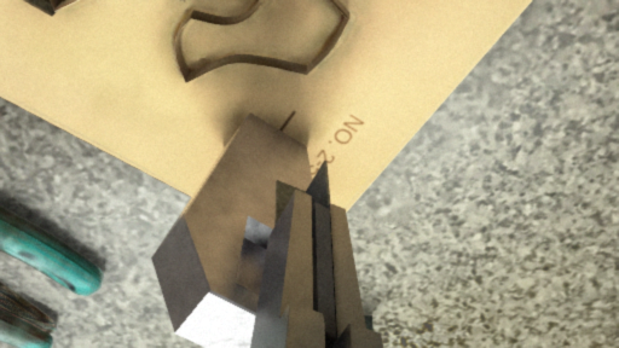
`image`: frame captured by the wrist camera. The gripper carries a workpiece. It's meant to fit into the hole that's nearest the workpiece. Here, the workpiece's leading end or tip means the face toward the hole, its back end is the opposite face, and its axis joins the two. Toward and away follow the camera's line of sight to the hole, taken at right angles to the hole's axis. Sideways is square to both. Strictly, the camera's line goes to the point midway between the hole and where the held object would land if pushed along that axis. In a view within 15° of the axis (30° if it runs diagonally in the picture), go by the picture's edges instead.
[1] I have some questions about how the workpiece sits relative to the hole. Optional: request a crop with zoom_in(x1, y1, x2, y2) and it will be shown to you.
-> zoom_in(180, 128, 400, 348)
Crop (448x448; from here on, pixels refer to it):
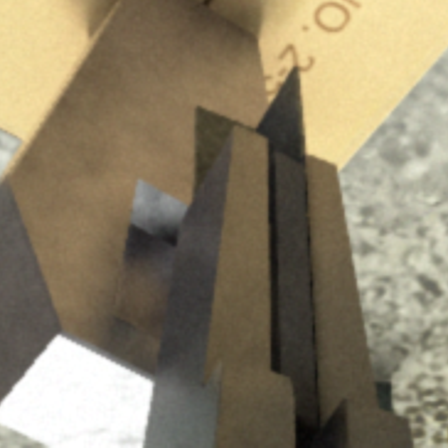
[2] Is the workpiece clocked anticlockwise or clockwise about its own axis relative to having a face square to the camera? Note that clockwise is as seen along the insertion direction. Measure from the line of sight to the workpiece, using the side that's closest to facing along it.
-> Anticlockwise
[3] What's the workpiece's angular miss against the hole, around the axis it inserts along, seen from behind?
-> 2.5 degrees counterclockwise
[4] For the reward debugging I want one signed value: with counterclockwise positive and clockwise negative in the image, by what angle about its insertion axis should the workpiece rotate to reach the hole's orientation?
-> -2.5°
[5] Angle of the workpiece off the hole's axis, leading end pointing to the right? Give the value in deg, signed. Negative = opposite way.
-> 8.2
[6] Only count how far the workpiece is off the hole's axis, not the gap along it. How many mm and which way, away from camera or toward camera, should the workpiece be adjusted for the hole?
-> 6.8 mm toward the camera.
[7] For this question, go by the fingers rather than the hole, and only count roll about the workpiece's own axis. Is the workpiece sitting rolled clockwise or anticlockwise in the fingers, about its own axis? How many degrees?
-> 0.9° anticlockwise
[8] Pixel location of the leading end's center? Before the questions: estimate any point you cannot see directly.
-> [227, 176]
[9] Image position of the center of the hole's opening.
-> [163, 262]
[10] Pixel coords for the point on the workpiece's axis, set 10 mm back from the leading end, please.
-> [262, 117]
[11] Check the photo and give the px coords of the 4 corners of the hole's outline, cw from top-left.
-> [137, 178], [207, 216], [192, 355], [112, 315]
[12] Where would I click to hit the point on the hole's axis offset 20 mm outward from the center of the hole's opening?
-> [252, 158]
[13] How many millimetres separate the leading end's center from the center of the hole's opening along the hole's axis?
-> 11.5 mm
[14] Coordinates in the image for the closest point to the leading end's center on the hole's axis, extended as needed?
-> [213, 203]
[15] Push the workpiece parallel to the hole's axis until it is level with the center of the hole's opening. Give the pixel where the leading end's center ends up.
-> [178, 234]
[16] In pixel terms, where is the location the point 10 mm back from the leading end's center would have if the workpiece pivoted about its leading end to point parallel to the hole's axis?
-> [272, 124]
